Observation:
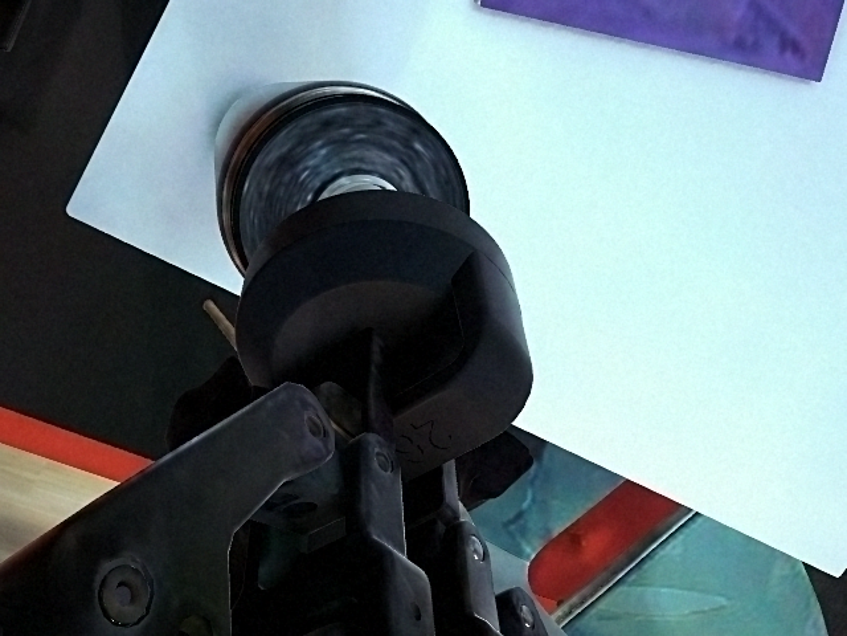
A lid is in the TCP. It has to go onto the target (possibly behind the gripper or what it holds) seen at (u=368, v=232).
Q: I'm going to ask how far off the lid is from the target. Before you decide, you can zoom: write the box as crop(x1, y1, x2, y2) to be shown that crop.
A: crop(140, 90, 590, 540)
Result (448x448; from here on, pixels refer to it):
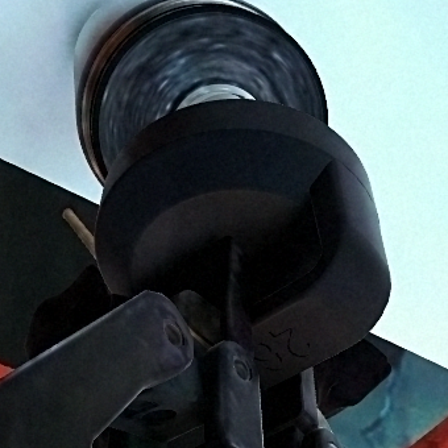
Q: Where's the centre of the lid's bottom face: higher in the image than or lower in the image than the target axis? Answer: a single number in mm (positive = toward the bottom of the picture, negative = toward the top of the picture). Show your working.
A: Leading end at [239, 218], target at [227, 141]
Gap along the axis ≈ 18.2 mm
Pushed straight on, it lands at [225, 201]
Its miss has a component of 58.9 px toward the bottom of the picture
Scale that way ≈ 3.25 px/mm
Offset = 58.9 / 3.25 = 18.1 mm
Answer: 18.1
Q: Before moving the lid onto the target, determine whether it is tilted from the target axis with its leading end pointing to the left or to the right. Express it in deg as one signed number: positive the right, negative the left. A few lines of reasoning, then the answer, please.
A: Leading end at [239, 218]
10 mm back along its center line: [239, 241]
If it were straight, that would be at [247, 229]
The difference has a component of 7.6 px to the left
At about 3.66 px/mm, that's 7.6 / 3.66 = 2.1 mm
Its rear end leans asin(2.1 / 10) = 12° that way, so its leading end points to the right
Answer: 12
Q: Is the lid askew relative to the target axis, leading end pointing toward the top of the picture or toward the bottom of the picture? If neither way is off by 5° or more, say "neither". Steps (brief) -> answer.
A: Leading end at [239, 218]
10 mm back along its center line: [239, 241]
If it were straight, that would be at [247, 229]
The difference has a component of 12.2 px toward the bottom of the picture
At about 3.53 px/mm, that's 12.2 / 3.53 = 3.5 mm
Its rear end leans asin(3.5 / 10) = 20° that way, so its leading end points toward the top of the picture
Answer: up
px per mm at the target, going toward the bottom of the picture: 3.3
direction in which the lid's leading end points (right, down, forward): [-0.05, -0.62, 0.78]
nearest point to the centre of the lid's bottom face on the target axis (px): [241, 154]
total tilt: 24°
